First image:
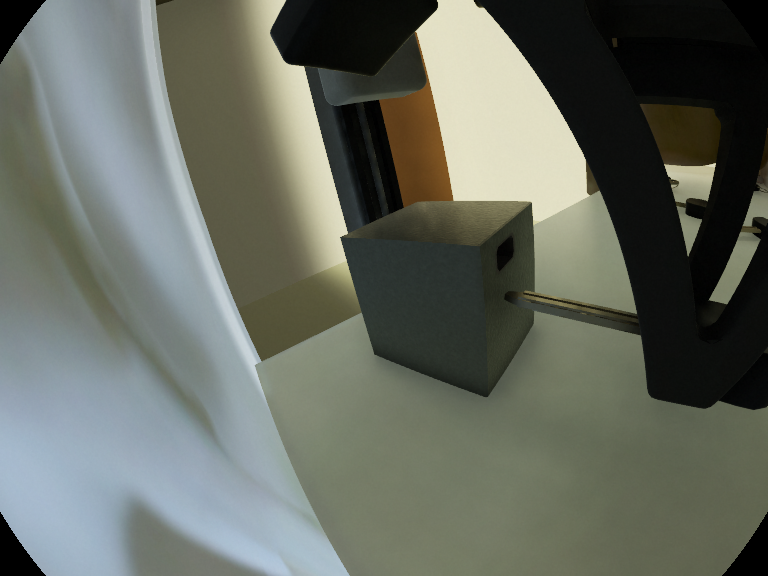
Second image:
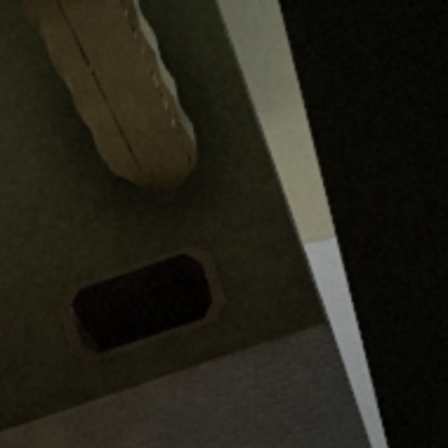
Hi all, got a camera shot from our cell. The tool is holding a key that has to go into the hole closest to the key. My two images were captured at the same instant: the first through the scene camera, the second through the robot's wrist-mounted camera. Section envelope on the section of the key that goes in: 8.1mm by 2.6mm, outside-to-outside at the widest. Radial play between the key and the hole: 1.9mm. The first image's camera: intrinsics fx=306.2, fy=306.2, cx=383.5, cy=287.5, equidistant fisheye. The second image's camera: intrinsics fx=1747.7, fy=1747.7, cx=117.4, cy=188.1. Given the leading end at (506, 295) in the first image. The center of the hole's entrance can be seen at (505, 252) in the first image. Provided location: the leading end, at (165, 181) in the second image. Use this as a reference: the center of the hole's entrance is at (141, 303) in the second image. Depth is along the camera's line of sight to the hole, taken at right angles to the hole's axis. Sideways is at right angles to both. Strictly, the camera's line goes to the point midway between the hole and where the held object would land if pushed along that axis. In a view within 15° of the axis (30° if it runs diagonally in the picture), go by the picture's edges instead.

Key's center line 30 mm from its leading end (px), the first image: (621, 320)
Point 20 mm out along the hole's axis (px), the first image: (581, 261)
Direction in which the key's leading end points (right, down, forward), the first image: [-0.73, -0.18, 0.66]
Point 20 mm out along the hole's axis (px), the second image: (82, 200)
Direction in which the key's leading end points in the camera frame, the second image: [0.24, 0.47, 0.85]
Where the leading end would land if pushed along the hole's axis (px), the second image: (169, 190)
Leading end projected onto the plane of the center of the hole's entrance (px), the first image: (500, 294)

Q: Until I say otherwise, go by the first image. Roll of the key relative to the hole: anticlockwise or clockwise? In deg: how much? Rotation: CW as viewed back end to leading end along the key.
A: Clockwise, 14°

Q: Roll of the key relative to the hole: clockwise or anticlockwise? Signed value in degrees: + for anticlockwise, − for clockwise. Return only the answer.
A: -14

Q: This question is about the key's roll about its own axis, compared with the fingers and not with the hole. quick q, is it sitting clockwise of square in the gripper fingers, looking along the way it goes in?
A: yes

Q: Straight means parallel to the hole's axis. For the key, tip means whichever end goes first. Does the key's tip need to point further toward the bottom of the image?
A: Yes

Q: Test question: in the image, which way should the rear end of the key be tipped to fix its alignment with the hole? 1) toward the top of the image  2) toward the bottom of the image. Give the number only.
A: 1

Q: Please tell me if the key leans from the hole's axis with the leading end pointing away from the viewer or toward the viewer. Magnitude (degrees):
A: Toward, 1°

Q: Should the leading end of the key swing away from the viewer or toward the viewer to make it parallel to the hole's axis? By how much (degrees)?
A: Away, 1°

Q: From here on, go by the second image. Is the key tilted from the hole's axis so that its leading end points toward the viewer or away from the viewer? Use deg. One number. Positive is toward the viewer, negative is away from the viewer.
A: 2

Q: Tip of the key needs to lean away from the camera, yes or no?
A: Yes
